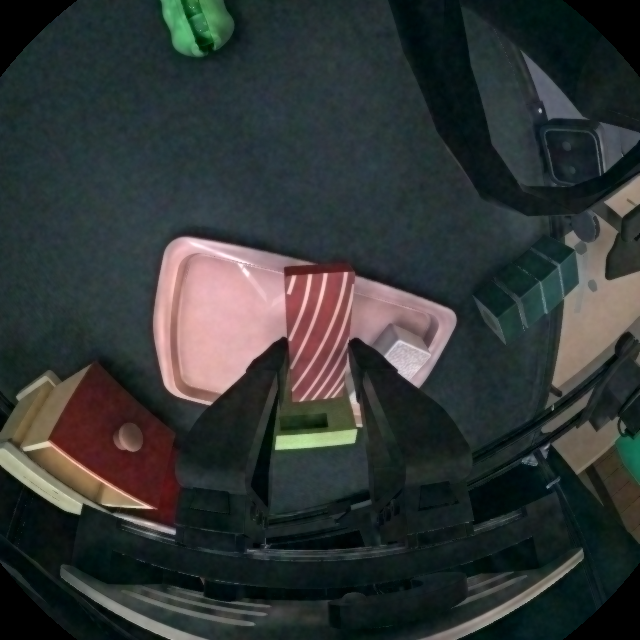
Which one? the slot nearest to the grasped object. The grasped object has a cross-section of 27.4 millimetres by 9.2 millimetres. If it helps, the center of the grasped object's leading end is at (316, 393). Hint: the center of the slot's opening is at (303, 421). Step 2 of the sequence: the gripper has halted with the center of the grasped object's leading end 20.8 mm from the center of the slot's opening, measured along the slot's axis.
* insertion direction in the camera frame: [0.00, 0.83, 0.56]

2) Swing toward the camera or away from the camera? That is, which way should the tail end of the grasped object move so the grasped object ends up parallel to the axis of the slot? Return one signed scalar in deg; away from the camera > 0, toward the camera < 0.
-0.1

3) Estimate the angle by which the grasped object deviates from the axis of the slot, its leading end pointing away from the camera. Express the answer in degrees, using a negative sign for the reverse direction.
-0.1
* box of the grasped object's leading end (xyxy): [290, 384, 342, 403]
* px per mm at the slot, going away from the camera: 1.4
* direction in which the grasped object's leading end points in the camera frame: [-0.02, 0.83, 0.56]
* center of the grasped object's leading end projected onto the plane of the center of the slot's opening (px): (316, 416)

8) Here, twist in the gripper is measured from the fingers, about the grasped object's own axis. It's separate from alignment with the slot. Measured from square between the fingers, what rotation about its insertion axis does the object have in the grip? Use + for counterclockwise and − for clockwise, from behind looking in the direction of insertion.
9.9°

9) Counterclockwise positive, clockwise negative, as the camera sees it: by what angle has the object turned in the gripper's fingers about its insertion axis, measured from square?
9.9°
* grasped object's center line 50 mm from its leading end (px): (318, 316)
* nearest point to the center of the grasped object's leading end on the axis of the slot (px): (301, 399)
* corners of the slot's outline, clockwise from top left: (278, 416), (326, 412), (328, 427), (278, 430)

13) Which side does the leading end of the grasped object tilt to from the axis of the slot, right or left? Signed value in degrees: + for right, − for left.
-1.3

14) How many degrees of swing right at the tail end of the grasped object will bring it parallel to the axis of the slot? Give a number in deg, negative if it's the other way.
-1.3
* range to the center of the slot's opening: 16.7 cm

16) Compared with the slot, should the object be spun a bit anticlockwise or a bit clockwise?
clockwise

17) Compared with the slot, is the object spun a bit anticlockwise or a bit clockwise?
anticlockwise
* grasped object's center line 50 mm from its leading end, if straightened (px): (315, 317)

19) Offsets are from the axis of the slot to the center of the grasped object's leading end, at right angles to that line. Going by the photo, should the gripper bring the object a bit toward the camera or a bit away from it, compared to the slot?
A bit toward the camera, 4.0 mm.

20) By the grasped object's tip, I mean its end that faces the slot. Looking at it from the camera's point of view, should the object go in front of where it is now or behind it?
front
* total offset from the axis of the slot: 9.2 mm
